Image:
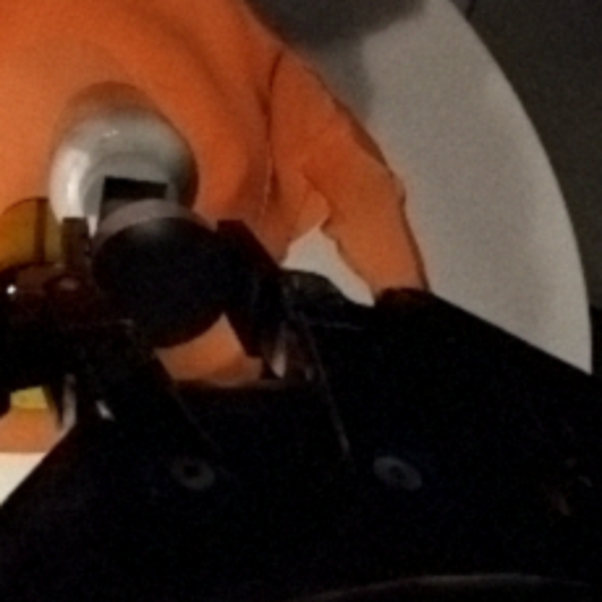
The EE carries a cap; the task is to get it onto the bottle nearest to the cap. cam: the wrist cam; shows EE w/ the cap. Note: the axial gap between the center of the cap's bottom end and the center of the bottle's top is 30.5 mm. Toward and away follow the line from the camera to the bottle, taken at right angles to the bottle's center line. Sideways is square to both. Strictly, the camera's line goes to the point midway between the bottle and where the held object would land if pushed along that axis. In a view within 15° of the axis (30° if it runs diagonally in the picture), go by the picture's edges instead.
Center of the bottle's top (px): [130, 209]
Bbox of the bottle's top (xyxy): [82, 162, 179, 252]
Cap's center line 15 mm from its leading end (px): [158, 283]
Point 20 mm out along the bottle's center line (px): [138, 232]
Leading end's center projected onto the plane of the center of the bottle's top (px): [136, 219]
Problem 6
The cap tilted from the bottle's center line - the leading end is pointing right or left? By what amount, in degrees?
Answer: Left, 0.8°
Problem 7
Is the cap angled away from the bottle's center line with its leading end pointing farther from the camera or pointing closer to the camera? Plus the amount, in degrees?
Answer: Closer, 0.4°
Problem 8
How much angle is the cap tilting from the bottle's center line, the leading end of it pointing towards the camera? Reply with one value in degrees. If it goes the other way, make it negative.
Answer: 0.4
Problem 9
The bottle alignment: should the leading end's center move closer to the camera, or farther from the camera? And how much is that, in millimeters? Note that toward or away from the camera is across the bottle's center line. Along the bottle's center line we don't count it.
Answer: Closer, 4.3 mm
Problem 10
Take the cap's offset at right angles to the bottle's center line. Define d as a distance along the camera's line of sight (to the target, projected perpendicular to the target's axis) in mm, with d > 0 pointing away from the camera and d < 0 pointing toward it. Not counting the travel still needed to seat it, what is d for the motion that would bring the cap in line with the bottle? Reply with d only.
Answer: -4.3
